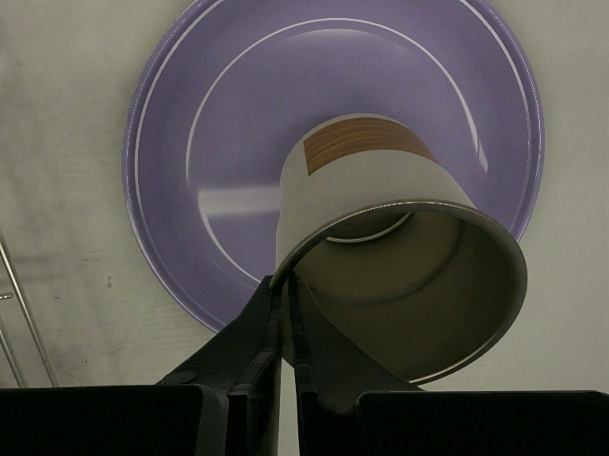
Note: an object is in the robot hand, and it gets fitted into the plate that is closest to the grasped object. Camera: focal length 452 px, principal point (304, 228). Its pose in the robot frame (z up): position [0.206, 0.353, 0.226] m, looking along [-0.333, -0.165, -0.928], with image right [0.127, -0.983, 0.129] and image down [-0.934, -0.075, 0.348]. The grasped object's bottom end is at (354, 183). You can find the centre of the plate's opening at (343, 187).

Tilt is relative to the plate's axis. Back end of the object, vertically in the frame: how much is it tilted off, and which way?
15°, down
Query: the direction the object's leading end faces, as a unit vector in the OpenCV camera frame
[-0.07, -0.57, 0.82]
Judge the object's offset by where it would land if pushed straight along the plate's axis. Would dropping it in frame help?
Yes
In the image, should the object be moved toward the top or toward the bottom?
Bottom
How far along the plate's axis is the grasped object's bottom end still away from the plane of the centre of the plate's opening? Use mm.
9.0 mm
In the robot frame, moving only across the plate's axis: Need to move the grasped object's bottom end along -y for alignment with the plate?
no
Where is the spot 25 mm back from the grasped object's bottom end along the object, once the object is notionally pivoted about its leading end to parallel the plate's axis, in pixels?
(369, 199)
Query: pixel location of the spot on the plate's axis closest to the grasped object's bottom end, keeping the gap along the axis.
(347, 192)
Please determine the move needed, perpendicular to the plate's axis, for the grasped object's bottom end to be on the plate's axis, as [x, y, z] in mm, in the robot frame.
[-4.5, 2.4, 0.0]
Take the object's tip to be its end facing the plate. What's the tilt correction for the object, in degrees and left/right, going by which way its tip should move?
3° left
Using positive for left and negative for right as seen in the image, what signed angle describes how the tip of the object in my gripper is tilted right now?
-3°
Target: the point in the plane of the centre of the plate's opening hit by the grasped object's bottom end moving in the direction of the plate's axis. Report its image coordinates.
(350, 178)
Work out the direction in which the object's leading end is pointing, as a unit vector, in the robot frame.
[0.26, -0.02, -0.97]
